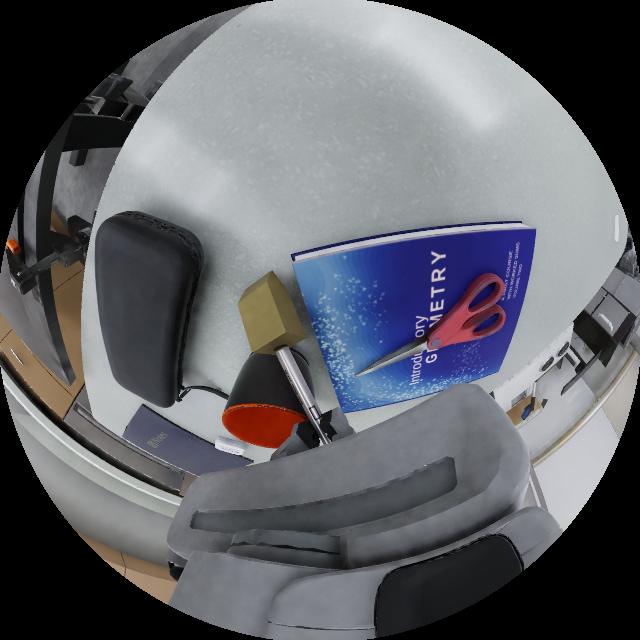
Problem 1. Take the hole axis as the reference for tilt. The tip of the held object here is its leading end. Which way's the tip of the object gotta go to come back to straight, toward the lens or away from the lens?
Away
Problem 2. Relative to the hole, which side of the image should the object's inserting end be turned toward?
Right
